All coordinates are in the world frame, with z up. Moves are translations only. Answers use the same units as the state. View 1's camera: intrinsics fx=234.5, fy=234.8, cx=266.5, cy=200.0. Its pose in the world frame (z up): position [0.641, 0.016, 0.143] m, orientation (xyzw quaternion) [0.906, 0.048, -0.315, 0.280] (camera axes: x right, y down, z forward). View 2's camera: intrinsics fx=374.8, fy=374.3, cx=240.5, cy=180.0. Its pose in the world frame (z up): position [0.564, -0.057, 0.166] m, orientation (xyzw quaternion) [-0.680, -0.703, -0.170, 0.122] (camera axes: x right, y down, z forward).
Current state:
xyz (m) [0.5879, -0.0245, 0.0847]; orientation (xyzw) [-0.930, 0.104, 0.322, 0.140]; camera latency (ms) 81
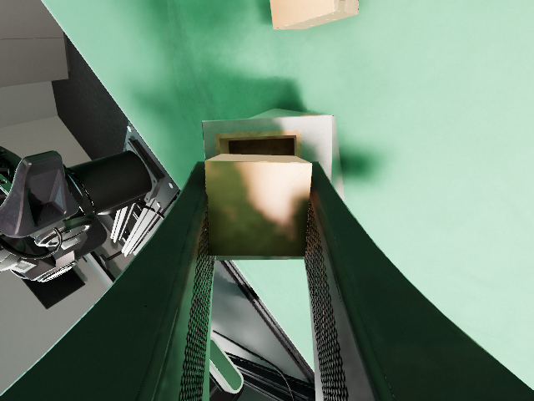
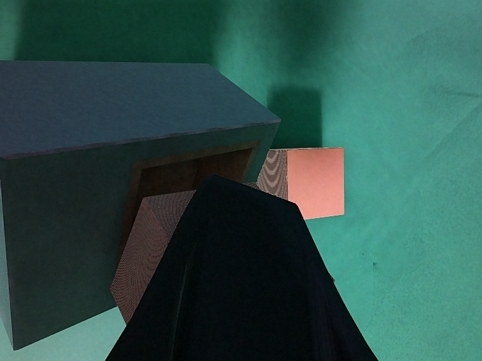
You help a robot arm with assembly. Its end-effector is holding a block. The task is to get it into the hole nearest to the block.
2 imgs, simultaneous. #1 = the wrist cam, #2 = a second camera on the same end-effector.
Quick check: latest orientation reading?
[-0.930, 0.104, 0.322, 0.140]

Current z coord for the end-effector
0.0847 m
